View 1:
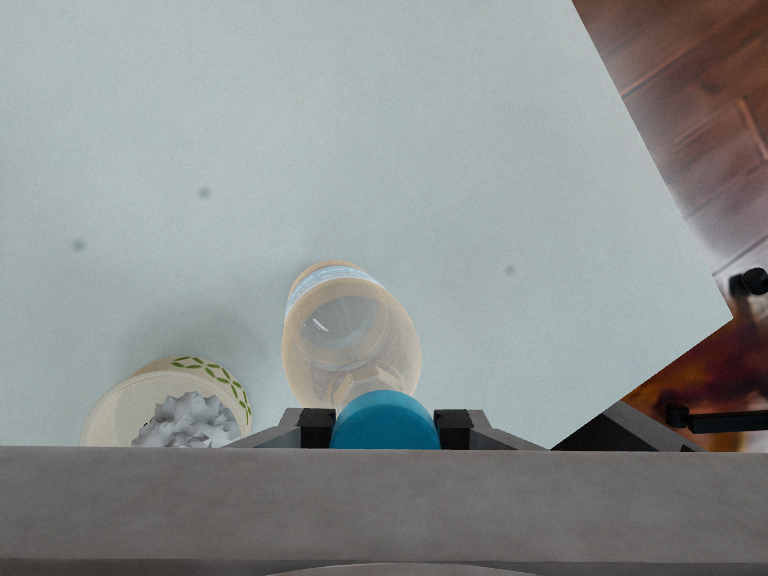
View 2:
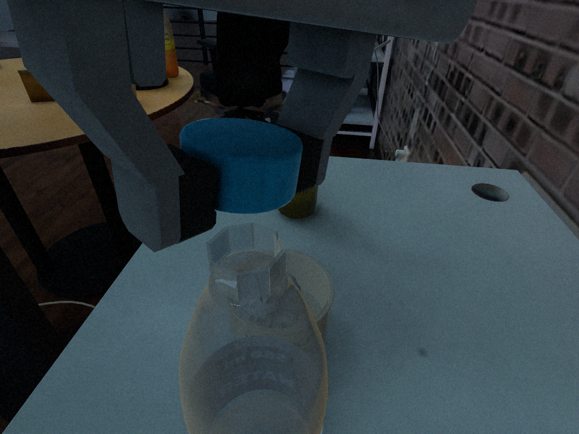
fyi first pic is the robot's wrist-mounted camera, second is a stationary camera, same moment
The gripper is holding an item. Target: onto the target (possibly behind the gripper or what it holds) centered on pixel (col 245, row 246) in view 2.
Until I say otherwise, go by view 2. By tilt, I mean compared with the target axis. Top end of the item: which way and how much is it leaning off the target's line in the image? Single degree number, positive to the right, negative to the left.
7°

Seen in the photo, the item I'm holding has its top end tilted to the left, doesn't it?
No

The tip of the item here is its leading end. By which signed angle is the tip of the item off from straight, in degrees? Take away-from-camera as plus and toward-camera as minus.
-4°

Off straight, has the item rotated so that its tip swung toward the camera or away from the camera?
Toward the camera
